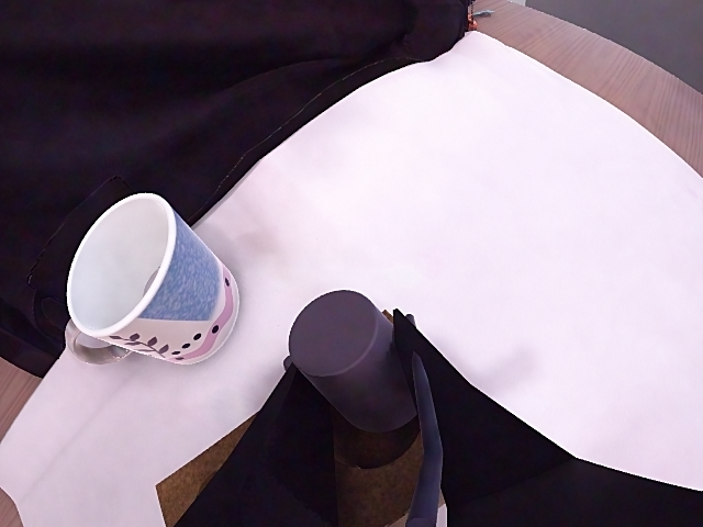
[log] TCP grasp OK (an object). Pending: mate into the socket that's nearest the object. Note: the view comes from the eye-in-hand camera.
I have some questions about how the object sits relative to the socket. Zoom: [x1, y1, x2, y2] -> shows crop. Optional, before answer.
[230, 247, 510, 527]
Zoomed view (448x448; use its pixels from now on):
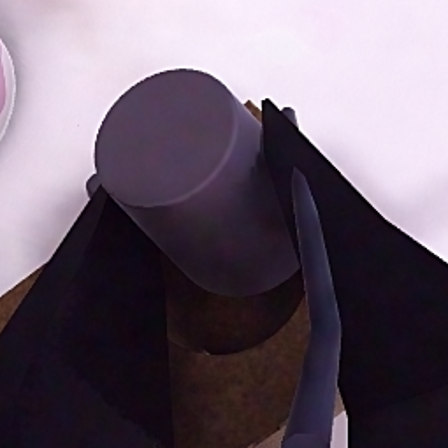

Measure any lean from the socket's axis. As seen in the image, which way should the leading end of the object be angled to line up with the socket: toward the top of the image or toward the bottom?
bottom

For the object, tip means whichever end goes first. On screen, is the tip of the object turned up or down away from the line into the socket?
up

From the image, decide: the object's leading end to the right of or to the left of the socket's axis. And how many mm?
5.4 mm right

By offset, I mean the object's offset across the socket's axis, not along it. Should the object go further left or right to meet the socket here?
left

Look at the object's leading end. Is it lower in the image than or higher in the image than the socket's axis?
higher

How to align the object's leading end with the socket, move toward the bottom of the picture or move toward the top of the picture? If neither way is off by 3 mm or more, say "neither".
down

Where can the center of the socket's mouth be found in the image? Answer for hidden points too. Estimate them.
(221, 268)

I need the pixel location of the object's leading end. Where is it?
(242, 220)

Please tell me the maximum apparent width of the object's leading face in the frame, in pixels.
158

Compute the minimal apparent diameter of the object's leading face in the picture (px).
138

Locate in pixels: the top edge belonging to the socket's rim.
(220, 189)

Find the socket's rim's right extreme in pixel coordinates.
(310, 254)

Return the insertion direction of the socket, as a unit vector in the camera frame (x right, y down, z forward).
[0.39, 0.63, 0.67]

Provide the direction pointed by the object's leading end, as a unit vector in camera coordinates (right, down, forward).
[0.38, 0.61, 0.69]

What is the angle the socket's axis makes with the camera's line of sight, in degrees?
26

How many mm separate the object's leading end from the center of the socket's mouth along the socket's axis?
3.1 mm

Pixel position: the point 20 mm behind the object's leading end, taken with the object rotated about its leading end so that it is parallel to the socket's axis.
(202, 174)

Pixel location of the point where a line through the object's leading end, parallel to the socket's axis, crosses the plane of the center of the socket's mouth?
(248, 225)

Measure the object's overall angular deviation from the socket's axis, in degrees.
2
